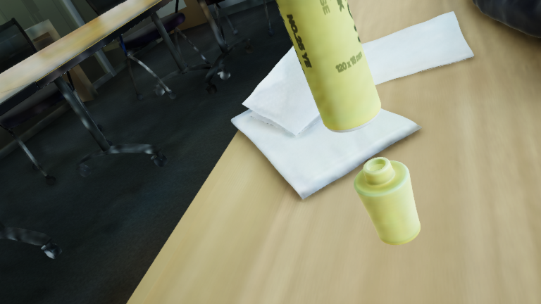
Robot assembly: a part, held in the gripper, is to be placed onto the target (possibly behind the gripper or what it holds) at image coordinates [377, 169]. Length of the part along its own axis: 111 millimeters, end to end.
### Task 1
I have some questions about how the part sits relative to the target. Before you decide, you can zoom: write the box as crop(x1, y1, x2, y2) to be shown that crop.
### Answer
crop(240, 30, 430, 220)
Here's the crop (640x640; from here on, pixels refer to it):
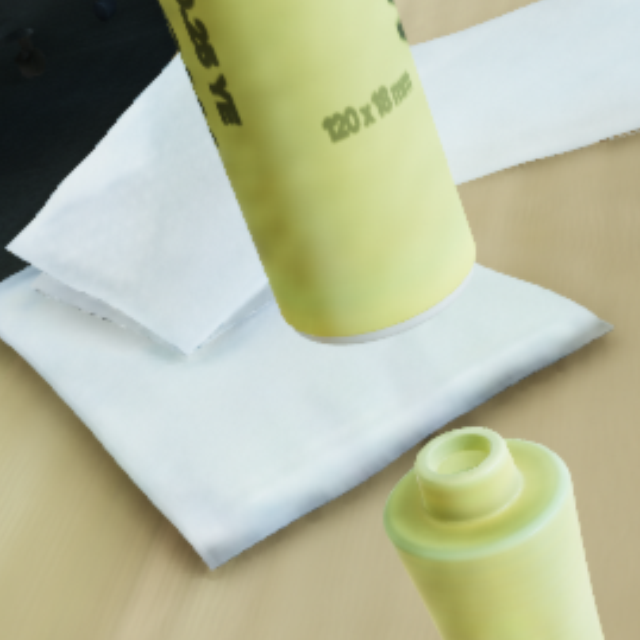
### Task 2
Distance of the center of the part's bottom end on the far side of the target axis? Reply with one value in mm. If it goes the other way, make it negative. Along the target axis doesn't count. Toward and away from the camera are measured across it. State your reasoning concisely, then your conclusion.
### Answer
Lower end at (380, 290), target at (463, 467)
Gap along the axis ≈ 21.5 mm
Pushed straight on, it lands at (446, 473)
Its miss has a component of 0.2 px to the far side
Scale that way ≈ 5.89 px/mm
Offset = 0.2 / 5.89 = 0.0 mm
Final answer: 0.0
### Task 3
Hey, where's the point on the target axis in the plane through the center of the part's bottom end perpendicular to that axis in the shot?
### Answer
(398, 284)
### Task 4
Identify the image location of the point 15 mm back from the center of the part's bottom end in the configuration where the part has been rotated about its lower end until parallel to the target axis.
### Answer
(328, 146)
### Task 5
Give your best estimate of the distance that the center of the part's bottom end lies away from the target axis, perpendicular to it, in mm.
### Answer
1.7
